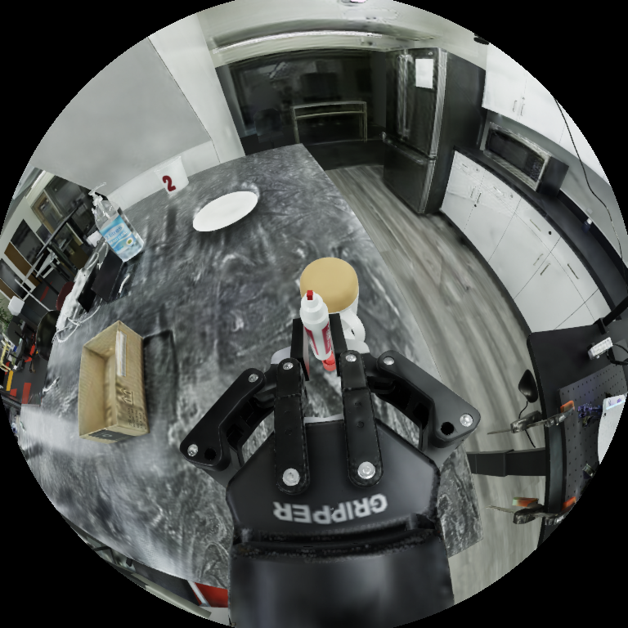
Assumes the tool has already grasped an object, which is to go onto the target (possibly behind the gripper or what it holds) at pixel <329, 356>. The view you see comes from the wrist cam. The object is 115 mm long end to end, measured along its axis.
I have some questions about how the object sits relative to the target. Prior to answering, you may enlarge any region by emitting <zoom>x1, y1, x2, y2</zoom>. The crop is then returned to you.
<zoom>260, 320, 360, 420</zoom>
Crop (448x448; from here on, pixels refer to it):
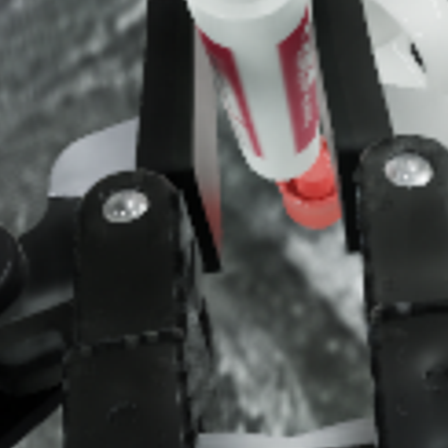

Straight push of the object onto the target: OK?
Not yet. Swing the object's top 6 degrees away from the camera, pivoting on its leading end. Shift the object 6 mm right and 3 mm away from the camera. Then push it straight on.

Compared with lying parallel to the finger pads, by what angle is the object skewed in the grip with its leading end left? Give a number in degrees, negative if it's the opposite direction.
0

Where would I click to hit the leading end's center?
(281, 144)

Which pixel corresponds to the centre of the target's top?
(312, 162)

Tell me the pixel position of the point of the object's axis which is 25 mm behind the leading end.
(274, 110)

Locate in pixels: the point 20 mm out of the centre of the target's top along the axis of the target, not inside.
(308, 131)

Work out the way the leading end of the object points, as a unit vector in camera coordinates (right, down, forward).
[0.09, 0.42, 0.90]

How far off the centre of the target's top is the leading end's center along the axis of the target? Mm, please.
Unclear from this far: about 7 to 32 mm. A closer look would settle it.

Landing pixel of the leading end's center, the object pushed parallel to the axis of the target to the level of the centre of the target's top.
(288, 177)

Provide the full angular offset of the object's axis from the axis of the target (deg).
6
